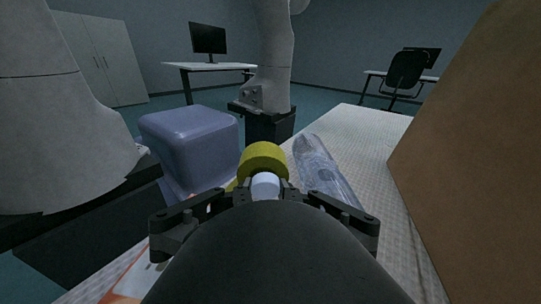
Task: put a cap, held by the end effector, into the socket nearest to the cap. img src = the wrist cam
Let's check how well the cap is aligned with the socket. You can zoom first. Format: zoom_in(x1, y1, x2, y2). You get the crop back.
zoom_in(220, 140, 320, 240)
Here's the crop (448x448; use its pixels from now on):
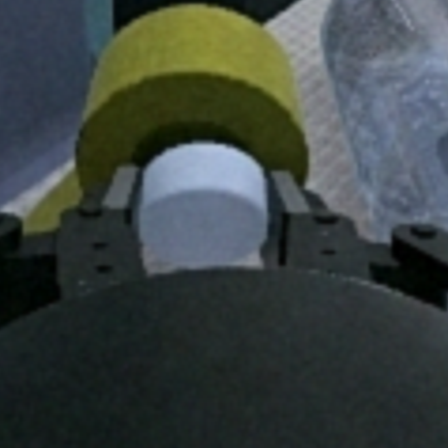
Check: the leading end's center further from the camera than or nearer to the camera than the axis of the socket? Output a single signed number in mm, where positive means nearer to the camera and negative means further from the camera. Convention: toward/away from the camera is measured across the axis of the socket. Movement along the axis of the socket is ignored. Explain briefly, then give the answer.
Leading end at (203, 183), socket at (192, 169)
Gap along the axis ≈ 7.4 mm
Pushed straight in, it lands at (203, 164)
Its miss has a component of 5.1 px nearer to the camera
Scale that way ≈ 2.9 px/mm
Offset = 5.1 / 2.9 = 1.8 mm
Final answer: 1.8
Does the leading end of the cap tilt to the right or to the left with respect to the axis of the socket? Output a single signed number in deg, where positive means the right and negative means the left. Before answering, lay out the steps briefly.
Leading end at (203, 183)
10 mm back along its center line: (203, 215)
If it were straight, that would be at (203, 211)
The difference has a component of 0.5 px to the right
At about 4.07 px/mm, that's 0.5 / 4.07 = 0.1 mm
Its back end leans asin(0.1 / 10) = 1° that way, so its leading end points to the left
Final answer: -1
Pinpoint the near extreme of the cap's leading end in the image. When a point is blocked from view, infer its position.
(205, 140)
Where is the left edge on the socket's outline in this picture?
(130, 168)
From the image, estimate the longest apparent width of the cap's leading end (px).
124
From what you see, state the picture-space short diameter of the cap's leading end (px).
82
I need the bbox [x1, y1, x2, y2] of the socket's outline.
[130, 119, 253, 215]
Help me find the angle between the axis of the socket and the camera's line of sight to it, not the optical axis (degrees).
41
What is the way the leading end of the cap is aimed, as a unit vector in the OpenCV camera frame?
[-0.02, -0.63, 0.78]
